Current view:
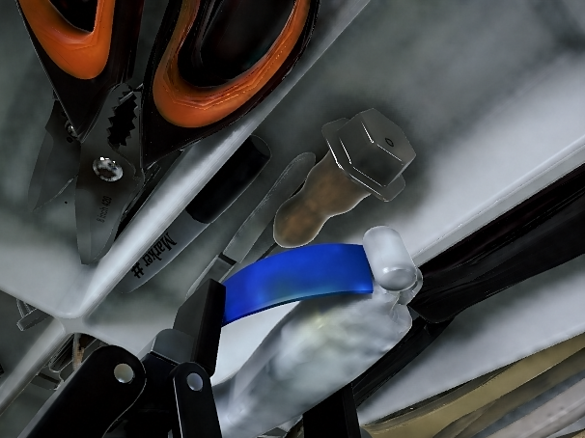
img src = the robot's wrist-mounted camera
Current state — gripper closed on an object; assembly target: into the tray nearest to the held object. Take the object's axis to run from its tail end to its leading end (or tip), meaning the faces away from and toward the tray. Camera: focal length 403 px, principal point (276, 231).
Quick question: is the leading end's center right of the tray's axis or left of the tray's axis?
left
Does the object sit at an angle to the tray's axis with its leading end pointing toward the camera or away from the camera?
away
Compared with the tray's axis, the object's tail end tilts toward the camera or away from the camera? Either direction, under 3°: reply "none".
toward
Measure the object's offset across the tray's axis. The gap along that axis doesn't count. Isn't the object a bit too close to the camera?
No
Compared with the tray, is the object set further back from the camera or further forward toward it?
Further back
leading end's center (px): (257, 335)
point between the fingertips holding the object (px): (266, 327)
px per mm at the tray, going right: 2.2
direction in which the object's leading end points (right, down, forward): [-0.02, -0.53, 0.85]
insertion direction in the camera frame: [0.08, -0.62, 0.78]
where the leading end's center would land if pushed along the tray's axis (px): (267, 269)
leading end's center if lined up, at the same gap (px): (286, 302)
